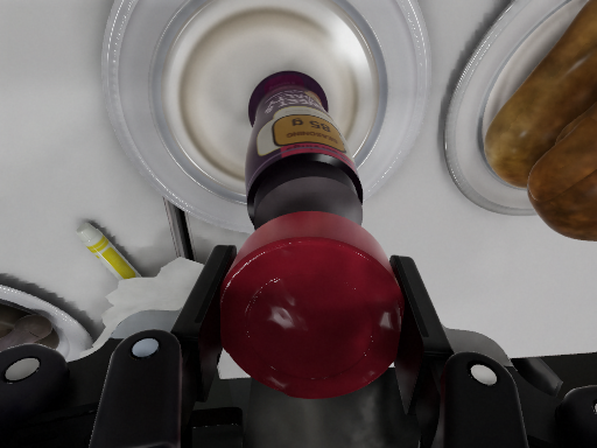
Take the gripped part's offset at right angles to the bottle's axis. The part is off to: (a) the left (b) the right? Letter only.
a

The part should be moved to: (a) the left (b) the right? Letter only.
b

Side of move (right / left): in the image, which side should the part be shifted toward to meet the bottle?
Right

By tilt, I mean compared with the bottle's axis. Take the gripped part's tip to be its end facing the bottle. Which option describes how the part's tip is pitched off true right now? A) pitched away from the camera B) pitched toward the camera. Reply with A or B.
A

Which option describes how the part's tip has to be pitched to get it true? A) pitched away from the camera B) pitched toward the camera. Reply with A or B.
B

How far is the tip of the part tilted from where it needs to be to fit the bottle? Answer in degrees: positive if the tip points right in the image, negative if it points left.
+6°

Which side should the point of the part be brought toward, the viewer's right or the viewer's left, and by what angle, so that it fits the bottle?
The viewer's left, 6°

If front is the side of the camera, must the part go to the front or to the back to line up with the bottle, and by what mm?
To the back, 2.3 mm.

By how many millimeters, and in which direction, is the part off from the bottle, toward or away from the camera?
2.3 mm toward the camera
